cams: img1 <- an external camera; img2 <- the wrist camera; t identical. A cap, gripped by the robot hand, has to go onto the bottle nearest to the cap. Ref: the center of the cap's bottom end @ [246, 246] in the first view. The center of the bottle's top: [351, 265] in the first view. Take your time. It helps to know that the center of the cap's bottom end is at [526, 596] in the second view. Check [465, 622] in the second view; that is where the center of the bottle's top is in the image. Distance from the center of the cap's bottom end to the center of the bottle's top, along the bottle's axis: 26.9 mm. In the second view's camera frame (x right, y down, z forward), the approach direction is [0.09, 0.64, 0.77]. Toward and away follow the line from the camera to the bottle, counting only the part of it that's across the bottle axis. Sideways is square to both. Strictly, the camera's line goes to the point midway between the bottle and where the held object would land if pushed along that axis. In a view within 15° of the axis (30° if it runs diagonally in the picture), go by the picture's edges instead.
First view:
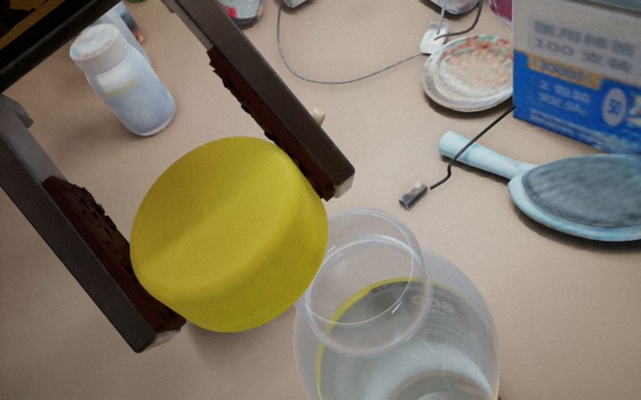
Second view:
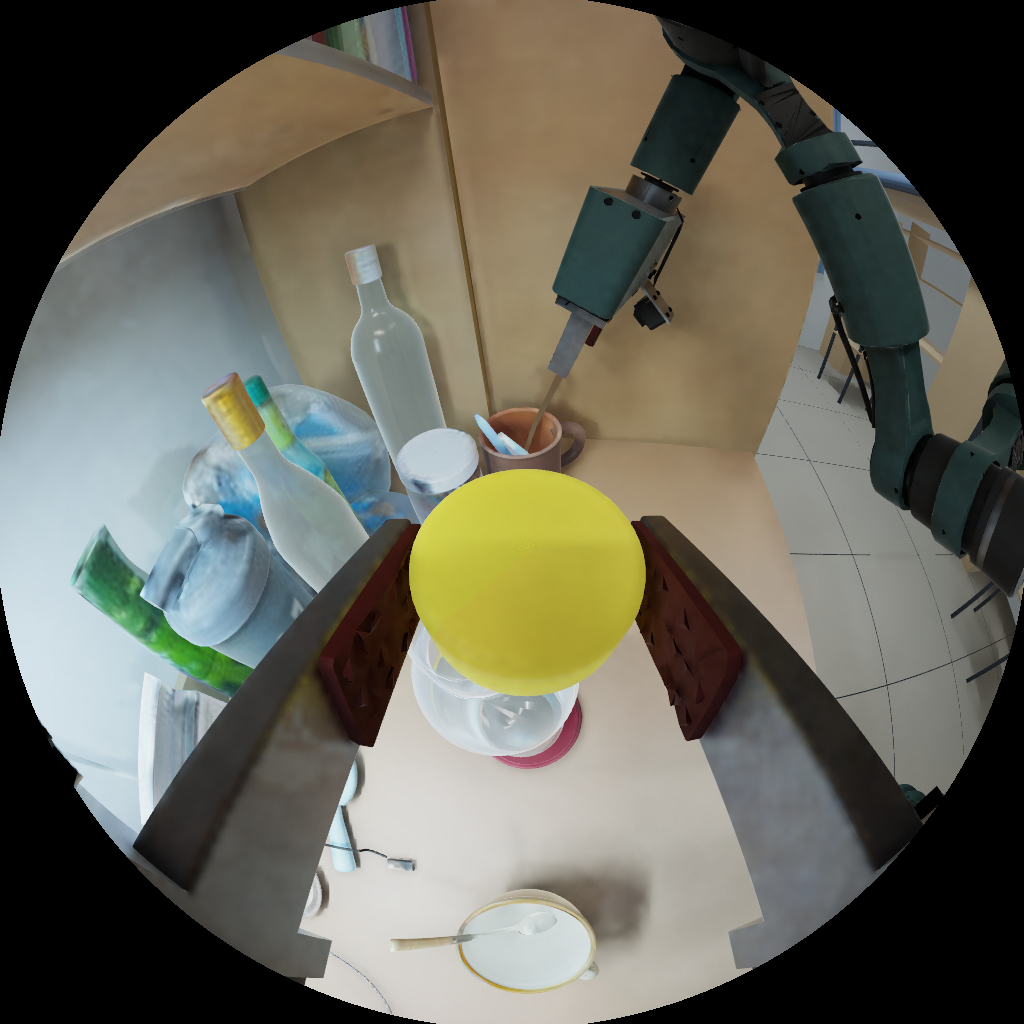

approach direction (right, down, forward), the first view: [0.29, 0.55, 0.79]
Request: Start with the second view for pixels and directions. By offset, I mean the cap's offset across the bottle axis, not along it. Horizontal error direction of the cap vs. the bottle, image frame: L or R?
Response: R
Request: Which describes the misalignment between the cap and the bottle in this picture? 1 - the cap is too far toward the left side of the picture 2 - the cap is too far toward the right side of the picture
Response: 2
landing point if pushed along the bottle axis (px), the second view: [532, 639]
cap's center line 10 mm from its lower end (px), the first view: [224, 225]
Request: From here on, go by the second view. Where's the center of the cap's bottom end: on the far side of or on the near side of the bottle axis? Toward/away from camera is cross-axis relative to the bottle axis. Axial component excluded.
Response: near side
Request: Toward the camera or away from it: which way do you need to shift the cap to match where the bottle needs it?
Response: Away
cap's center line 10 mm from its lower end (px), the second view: [527, 572]
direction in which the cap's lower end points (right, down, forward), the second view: [0.01, 0.62, 0.79]
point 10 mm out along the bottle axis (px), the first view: [342, 247]
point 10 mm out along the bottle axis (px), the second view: [457, 607]
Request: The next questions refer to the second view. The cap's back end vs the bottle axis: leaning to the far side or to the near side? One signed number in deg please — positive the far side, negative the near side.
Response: -3
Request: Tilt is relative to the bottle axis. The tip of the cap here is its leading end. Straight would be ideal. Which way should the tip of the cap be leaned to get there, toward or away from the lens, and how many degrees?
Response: Toward the lens, 3°
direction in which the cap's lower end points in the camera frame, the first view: [0.37, 0.51, 0.78]
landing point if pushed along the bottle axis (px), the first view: [286, 294]
